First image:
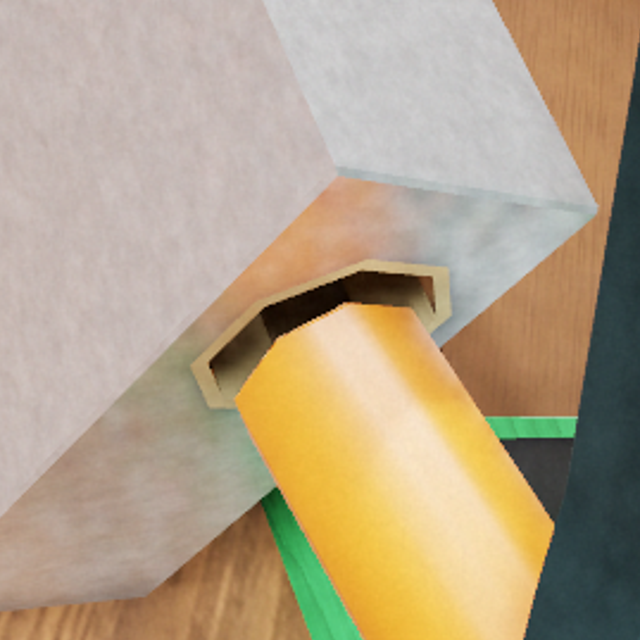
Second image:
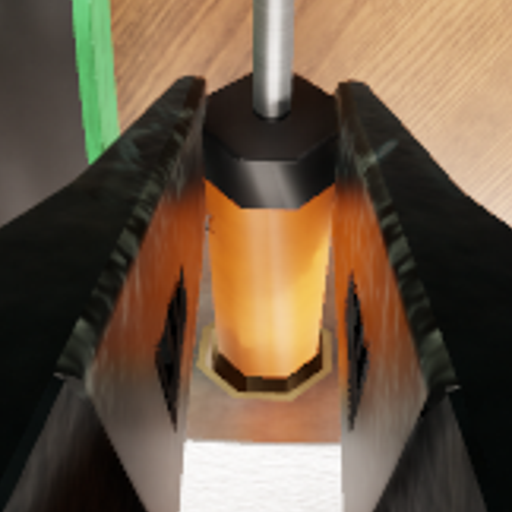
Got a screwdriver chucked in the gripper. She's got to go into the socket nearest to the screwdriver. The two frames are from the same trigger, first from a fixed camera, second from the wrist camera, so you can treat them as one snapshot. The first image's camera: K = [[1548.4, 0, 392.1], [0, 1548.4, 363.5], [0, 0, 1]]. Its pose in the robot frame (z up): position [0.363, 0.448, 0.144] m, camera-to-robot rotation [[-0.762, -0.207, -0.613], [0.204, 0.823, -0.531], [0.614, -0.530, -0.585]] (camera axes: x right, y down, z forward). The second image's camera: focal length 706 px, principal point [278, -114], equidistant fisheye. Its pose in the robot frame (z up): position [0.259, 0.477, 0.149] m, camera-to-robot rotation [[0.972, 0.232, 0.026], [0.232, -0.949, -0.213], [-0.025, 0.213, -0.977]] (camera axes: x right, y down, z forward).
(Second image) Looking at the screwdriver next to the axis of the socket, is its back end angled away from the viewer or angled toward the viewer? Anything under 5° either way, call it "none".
toward

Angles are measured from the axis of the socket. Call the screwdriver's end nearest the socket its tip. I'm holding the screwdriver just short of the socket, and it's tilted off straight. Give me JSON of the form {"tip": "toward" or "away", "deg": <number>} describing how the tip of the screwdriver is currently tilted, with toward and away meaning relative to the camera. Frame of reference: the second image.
{"tip": "away", "deg": 11}

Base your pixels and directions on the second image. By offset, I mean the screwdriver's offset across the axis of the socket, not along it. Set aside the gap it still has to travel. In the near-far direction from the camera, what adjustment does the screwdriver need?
Move it nearer the camera.

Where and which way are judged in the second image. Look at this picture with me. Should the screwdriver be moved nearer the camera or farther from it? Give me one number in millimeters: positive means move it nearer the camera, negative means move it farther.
+0.9 mm

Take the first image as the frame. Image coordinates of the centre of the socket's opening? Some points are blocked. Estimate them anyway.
[326, 339]

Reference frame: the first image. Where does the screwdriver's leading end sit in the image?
[325, 366]

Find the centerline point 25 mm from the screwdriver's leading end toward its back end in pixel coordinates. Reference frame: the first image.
[457, 584]

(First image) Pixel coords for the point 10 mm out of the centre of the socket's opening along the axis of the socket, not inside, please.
[364, 433]

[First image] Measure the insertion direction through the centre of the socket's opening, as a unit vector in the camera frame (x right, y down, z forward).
[-0.36, -0.85, 0.39]

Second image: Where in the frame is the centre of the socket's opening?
[265, 349]

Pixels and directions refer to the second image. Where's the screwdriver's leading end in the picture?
[267, 339]

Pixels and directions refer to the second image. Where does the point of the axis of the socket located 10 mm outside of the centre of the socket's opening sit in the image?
[265, 316]

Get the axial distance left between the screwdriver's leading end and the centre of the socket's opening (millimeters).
2.4 mm

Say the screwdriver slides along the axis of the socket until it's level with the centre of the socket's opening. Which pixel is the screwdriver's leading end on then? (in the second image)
[267, 346]

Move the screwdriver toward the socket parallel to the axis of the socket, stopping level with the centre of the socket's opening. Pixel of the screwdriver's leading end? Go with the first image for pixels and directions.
[316, 344]
